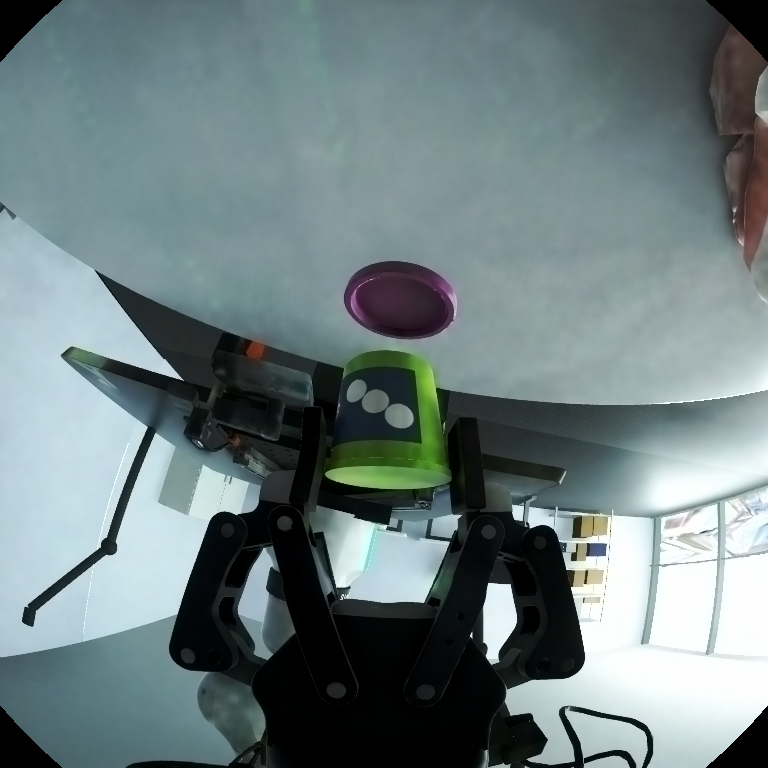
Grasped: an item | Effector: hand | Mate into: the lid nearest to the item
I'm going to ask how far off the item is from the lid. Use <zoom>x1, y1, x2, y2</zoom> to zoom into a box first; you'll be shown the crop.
<zoom>260, 220, 540, 500</zoom>
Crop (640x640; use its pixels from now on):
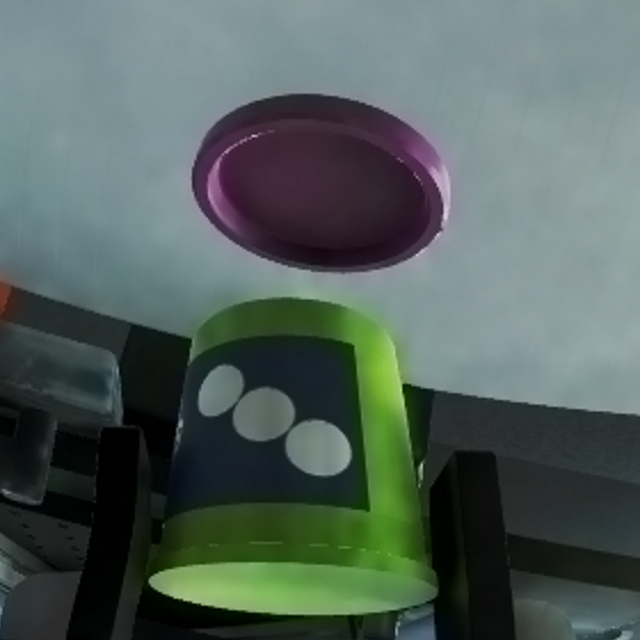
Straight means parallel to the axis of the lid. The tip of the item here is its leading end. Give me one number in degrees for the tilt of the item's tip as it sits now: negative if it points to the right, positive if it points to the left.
+8°
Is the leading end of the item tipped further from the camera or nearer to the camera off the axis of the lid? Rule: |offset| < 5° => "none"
none
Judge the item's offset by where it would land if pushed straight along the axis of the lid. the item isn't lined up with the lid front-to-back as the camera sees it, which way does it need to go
forward, toward the camera
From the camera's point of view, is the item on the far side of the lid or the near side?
The far side
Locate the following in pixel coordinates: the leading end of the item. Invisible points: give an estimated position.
(293, 346)
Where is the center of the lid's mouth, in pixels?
(317, 205)
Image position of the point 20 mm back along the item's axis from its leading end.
(288, 445)
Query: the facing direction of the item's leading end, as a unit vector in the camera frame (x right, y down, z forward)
[0.04, -0.89, 0.45]
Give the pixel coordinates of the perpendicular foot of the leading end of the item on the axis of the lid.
(292, 320)
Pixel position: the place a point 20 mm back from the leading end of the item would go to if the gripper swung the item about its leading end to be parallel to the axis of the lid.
(272, 444)
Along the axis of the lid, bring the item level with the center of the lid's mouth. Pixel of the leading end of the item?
(316, 234)
